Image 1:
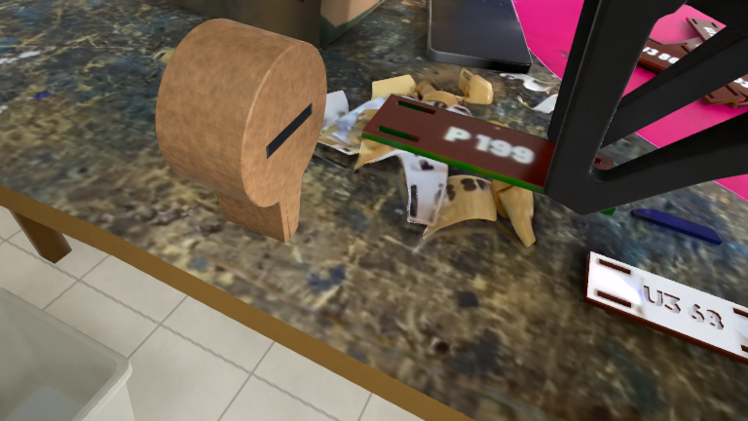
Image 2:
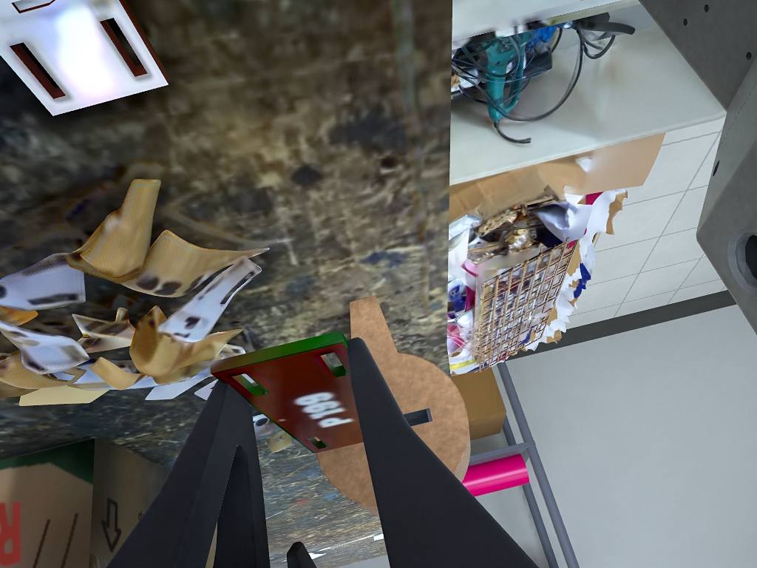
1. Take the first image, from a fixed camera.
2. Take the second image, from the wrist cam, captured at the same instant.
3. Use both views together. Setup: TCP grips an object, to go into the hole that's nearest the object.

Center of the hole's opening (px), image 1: (290, 128)
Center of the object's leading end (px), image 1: (377, 114)
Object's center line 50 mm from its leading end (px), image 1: (518, 156)
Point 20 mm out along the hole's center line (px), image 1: (340, 145)
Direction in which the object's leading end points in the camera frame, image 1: [-0.93, -0.32, 0.20]
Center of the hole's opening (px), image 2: (388, 424)
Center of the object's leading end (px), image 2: (354, 440)
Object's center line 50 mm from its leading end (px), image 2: (314, 395)
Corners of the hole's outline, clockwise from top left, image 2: (349, 428), (426, 409), (429, 421), (351, 440)
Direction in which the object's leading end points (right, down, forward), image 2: [0.17, 0.47, 0.86]
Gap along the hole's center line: 29.0 mm
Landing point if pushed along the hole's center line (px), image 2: (370, 458)
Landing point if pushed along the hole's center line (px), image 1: (303, 90)
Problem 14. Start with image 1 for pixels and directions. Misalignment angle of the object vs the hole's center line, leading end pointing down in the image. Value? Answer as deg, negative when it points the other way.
+1
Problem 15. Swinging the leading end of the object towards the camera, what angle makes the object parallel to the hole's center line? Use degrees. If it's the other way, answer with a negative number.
0
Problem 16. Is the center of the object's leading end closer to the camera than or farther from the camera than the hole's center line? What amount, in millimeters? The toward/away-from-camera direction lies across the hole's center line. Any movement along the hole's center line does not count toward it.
Farther, 1.6 mm
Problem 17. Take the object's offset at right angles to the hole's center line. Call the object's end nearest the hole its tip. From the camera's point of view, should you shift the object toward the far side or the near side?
The near side
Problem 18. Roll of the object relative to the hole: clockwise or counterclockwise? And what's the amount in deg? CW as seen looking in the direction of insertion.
Clockwise, 1 deg
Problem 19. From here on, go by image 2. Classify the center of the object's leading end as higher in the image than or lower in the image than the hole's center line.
Lower
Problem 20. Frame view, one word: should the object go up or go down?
up
